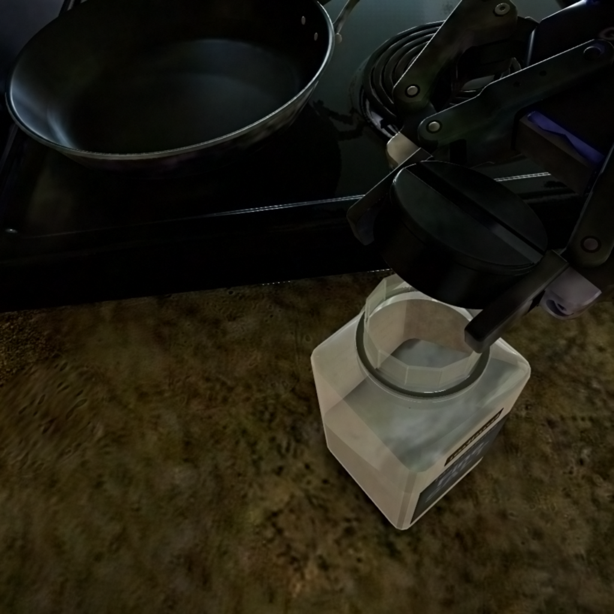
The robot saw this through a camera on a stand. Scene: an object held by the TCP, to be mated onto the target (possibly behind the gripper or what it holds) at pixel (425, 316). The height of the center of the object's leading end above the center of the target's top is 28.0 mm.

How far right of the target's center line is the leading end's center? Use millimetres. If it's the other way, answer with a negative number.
2.8
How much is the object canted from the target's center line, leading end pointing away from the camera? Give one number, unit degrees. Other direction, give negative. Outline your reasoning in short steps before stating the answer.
Leading end at (445,251)
10 mm back along its center line: (458,230)
If it were straight, that would be at (449,232)
The difference has a component of 5.2 px farther from the camera
At about 2.18 px/mm, that's 5.2 / 2.18 = 2.4 mm
Its rear end leans asin(2.4 / 10) = 14° that way, so its leading end points closer to the camera
So: -14
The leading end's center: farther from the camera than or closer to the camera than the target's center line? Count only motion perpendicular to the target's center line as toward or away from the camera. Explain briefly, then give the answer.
Leading end at (445,251), target at (425,316)
Gap along the axis ≈ 28.0 mm
Pushed straight on, it lands at (436,296)
Its miss has a component of 21.1 px farther from the camera
Scale that way ≈ 2.07 px/mm
Offset = 21.1 / 2.07 = 10.2 mm
So: farther
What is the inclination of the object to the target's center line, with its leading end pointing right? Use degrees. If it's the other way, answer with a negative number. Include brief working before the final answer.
Leading end at (445,251)
10 mm back along its center line: (458,230)
If it were straight, that would be at (449,232)
The difference has a component of 9.1 px right
At about 3.02 px/mm, that's 9.1 / 3.02 = 3.0 mm
Its rear end leans asin(3.0 / 10) = 17° that way, so its leading end points left
So: -17
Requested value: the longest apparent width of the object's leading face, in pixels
158 px
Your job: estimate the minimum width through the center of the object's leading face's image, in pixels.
87 px
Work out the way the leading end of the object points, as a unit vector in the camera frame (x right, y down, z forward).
[-0.26, 0.65, 0.71]
